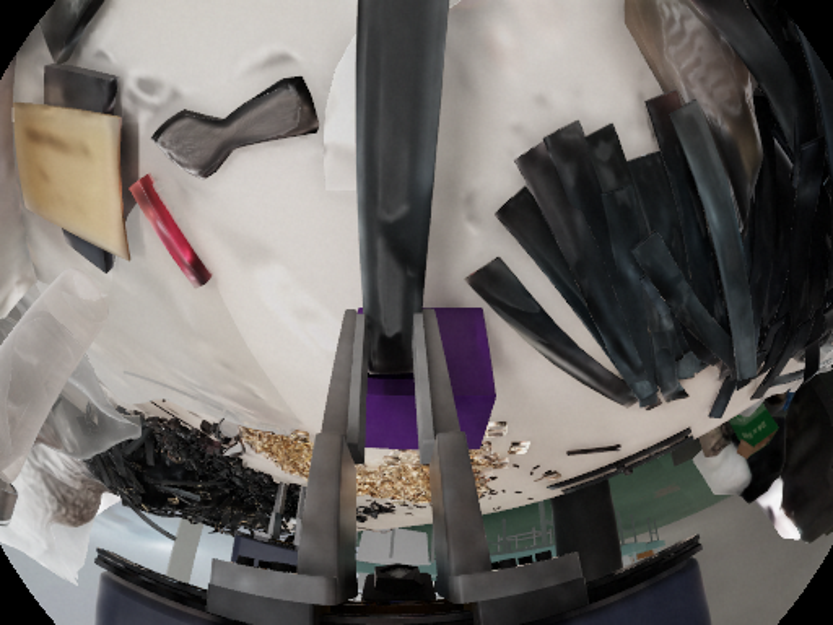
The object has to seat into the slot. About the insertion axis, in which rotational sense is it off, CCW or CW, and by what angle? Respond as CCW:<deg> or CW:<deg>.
CCW:7
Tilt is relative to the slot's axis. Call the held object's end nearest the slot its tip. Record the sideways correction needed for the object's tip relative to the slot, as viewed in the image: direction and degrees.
Right, 5°
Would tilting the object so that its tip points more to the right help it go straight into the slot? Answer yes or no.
yes
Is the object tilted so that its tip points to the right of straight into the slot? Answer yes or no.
no
